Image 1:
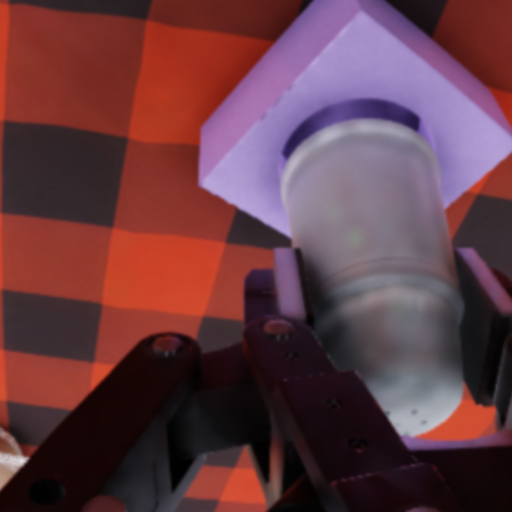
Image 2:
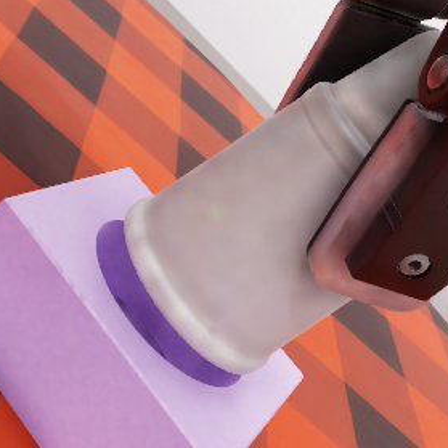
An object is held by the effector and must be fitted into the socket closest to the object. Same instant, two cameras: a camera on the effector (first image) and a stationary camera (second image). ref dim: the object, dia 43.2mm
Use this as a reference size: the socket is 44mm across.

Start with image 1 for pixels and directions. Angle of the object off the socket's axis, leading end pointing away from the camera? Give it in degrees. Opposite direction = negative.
-4
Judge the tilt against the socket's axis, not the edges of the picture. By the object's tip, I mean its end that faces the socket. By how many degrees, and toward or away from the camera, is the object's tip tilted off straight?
4 degrees, toward the camera.
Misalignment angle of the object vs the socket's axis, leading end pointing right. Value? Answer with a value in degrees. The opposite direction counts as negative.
2
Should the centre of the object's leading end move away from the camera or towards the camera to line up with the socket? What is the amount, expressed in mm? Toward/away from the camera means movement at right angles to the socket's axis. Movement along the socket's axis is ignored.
Towards, 0.3 mm
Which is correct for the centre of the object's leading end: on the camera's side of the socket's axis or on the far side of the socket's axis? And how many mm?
Far side, 0.3 mm
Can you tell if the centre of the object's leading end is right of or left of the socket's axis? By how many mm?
Left, 0.5 mm
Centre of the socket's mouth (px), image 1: (358, 166)
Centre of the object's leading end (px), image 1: (360, 180)
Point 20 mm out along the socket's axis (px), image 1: (370, 214)
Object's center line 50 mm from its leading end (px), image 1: (385, 333)
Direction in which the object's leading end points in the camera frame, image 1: [0.02, -0.76, 0.64]
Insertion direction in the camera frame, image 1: [0.01, -0.71, 0.70]
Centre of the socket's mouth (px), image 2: (170, 298)
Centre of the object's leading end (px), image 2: (190, 286)
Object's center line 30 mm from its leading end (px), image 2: (305, 208)
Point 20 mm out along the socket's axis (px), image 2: (238, 245)
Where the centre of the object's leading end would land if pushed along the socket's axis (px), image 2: (172, 300)
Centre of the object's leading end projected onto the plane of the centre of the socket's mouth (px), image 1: (357, 167)
